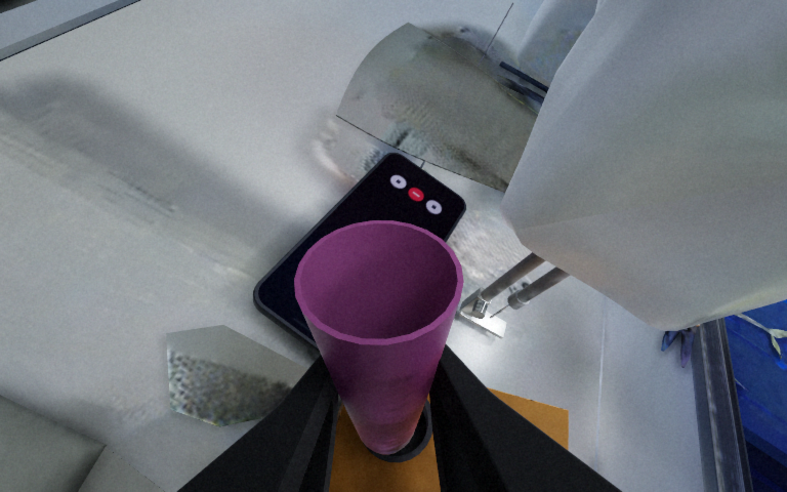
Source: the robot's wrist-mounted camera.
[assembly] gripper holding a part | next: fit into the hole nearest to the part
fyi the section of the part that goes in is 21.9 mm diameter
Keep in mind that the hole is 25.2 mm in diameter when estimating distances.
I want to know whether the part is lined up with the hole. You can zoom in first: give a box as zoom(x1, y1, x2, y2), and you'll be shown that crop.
zoom(270, 252, 510, 492)
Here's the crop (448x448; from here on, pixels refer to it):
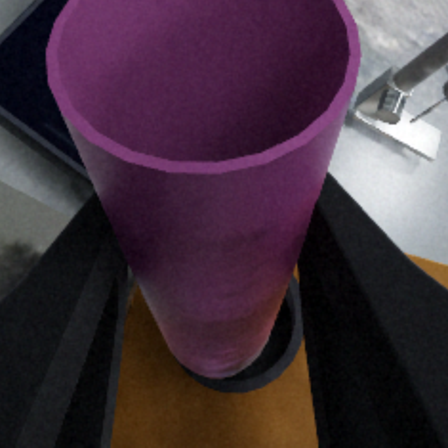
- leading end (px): (217, 332)
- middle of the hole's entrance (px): (234, 311)
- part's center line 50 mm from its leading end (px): (213, 197)
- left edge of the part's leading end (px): (172, 332)
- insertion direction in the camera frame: [0.02, 0.60, 0.80]
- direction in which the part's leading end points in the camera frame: [0.00, 0.74, 0.68]

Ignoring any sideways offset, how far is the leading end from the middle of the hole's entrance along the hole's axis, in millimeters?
Hard to tell when looking along the axis: roughly 0 to 15 mm. A side view would help.
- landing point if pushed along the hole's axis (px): (218, 336)

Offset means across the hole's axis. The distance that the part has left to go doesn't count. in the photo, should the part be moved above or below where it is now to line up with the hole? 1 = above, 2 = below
1

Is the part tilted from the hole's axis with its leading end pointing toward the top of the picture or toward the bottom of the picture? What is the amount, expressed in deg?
down, 10 degrees

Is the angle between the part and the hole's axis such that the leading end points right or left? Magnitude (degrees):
left, 1 degree
